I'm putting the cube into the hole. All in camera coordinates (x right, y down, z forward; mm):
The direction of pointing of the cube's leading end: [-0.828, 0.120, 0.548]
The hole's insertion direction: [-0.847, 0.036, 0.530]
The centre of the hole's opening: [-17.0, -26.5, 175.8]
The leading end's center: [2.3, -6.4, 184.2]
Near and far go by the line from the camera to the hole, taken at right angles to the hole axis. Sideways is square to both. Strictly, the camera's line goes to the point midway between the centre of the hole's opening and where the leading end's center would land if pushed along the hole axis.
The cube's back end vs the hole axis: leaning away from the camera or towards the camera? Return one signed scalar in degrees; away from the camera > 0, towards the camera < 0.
-1
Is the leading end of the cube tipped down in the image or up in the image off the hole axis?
Down
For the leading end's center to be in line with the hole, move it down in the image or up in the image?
Up
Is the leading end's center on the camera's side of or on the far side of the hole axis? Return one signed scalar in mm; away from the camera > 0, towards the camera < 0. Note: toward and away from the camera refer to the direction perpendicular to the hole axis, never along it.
+14
